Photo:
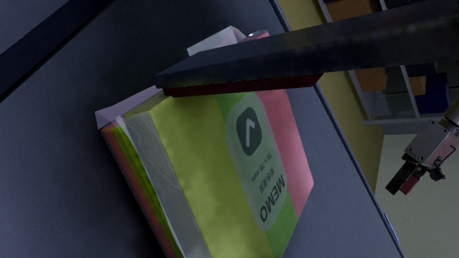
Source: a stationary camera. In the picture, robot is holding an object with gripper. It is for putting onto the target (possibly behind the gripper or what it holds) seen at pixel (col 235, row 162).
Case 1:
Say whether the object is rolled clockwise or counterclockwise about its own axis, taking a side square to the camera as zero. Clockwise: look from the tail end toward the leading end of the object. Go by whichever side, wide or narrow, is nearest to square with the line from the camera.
Counterclockwise
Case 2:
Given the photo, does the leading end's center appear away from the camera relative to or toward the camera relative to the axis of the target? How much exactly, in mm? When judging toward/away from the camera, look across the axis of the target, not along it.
7.1 mm toward
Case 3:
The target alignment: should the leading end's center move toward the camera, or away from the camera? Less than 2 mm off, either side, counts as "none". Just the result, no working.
Away
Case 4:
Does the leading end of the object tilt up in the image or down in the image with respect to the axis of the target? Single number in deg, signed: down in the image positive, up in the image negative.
3
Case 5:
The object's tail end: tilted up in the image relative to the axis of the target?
Yes
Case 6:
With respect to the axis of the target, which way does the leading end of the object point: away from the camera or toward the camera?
Toward
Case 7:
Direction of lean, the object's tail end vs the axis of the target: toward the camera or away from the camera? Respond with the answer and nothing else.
Away
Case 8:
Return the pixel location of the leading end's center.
(236, 162)
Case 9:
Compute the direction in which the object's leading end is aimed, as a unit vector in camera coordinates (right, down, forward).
[-0.88, 0.13, 0.46]
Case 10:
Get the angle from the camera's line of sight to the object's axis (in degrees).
57
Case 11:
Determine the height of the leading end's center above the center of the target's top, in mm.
6.5
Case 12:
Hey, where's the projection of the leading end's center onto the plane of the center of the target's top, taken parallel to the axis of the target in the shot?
(223, 162)
